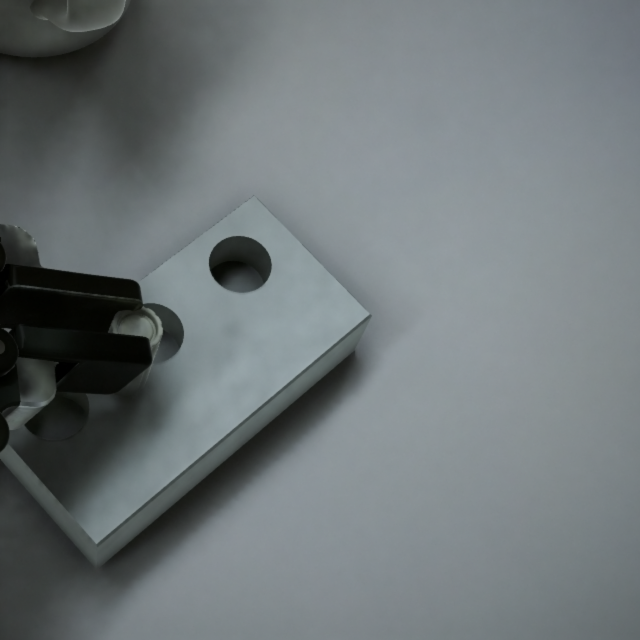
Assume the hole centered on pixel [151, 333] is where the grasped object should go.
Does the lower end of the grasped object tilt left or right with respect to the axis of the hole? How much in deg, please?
6.4 degrees left
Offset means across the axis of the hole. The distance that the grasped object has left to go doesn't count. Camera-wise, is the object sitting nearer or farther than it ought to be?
nearer
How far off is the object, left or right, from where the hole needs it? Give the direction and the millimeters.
7 mm left
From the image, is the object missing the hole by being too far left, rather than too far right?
Yes
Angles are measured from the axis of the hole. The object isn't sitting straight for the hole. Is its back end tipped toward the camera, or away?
Away
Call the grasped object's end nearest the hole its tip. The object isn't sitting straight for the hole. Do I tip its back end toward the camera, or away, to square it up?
Toward
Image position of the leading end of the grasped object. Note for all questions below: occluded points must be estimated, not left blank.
(122, 372)
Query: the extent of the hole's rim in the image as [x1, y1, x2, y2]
[117, 303, 183, 363]
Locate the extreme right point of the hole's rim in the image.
(183, 336)
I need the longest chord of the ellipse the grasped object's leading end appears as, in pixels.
52
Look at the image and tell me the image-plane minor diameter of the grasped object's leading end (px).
46
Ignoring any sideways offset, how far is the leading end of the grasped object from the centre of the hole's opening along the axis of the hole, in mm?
1 mm
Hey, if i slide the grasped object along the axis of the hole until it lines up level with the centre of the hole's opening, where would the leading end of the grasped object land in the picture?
(121, 374)
